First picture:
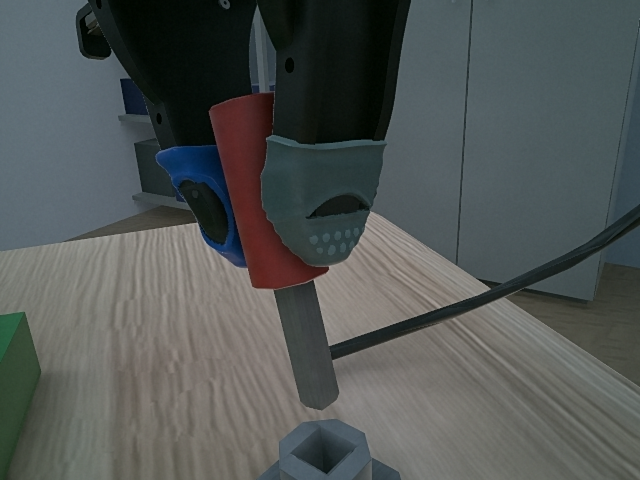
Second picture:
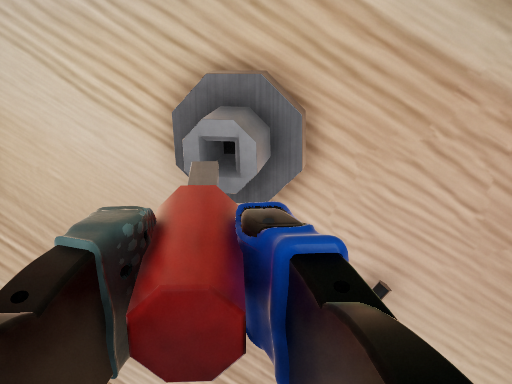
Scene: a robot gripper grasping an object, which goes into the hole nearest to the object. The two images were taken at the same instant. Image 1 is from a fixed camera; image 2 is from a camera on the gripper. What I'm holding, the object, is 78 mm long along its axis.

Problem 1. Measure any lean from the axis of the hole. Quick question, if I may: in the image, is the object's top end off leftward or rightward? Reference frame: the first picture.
It is off 10° leftward.

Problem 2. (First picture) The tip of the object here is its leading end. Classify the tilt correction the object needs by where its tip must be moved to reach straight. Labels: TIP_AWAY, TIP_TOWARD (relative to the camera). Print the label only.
TIP_AWAY
